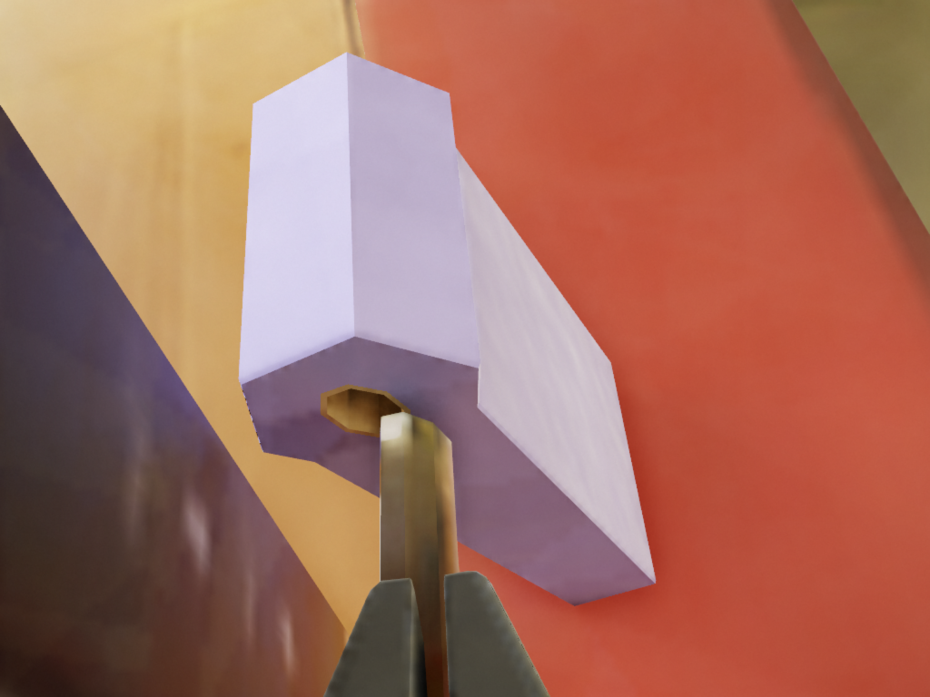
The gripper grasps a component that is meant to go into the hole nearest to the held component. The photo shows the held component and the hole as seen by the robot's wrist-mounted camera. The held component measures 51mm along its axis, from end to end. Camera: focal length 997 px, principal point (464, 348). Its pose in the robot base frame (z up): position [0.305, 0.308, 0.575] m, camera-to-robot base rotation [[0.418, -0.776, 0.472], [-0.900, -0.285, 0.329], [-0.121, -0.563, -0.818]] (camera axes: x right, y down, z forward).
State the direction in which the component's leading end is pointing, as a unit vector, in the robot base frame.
[0.87, 0.48, -0.13]

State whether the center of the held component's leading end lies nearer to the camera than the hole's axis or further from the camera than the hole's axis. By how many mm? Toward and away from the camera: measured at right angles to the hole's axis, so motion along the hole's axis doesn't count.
0 mm

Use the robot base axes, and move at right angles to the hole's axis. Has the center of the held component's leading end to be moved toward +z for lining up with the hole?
yes

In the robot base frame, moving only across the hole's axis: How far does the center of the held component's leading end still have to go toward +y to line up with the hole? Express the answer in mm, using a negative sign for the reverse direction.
4

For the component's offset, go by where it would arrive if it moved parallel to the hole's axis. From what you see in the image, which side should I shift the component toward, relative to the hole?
The left

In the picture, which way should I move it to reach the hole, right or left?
left

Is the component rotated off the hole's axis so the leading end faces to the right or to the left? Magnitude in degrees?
2° right

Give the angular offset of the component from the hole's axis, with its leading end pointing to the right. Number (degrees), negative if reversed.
2

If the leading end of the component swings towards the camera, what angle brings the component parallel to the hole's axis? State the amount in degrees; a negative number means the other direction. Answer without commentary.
8

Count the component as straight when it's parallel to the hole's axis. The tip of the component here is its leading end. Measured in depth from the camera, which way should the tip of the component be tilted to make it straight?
Toward the camera

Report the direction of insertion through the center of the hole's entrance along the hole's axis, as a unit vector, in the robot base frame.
[0.87, 0.50, 0.00]
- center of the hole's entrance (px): (365, 412)
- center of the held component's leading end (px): (415, 433)
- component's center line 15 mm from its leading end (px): (418, 556)
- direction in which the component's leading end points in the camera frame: [-0.06, -0.73, 0.68]
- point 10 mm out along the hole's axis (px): (368, 496)
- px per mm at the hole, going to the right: 9.4
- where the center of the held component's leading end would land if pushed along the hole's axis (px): (414, 409)
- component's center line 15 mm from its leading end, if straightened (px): (424, 566)
